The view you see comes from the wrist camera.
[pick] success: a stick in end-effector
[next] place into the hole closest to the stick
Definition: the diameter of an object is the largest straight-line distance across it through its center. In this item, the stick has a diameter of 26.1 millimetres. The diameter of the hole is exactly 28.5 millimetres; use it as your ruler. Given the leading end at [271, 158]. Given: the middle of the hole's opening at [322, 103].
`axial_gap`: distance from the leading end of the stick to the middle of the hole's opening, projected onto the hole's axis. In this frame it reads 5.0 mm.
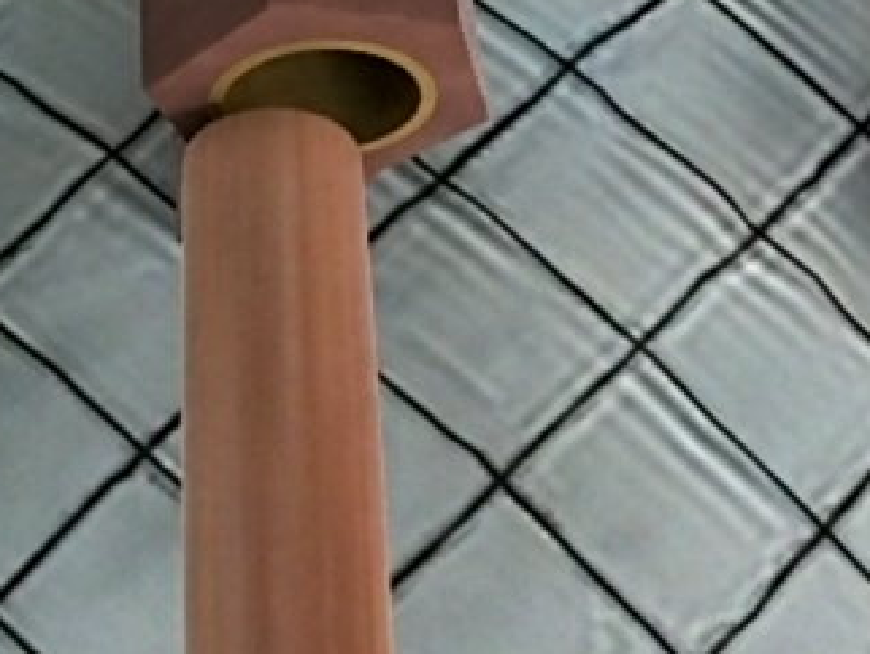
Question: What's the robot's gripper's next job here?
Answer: Tilt the stick's back end 8° away from the viewer, pivoting on its leading end. Move the stick 7.9 mm to the right and 7.1 mm toward the viewer. Then guide it straight in.

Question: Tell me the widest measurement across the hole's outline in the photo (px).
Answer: 199

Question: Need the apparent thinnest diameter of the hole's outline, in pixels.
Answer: 102

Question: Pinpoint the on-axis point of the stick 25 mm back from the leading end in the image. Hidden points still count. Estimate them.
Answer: [276, 295]

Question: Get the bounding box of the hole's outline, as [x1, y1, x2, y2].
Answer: [223, 49, 421, 150]

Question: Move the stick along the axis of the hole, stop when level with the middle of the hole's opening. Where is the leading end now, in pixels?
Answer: [270, 130]

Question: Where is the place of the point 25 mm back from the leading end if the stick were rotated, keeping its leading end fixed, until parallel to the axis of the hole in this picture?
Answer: [281, 307]
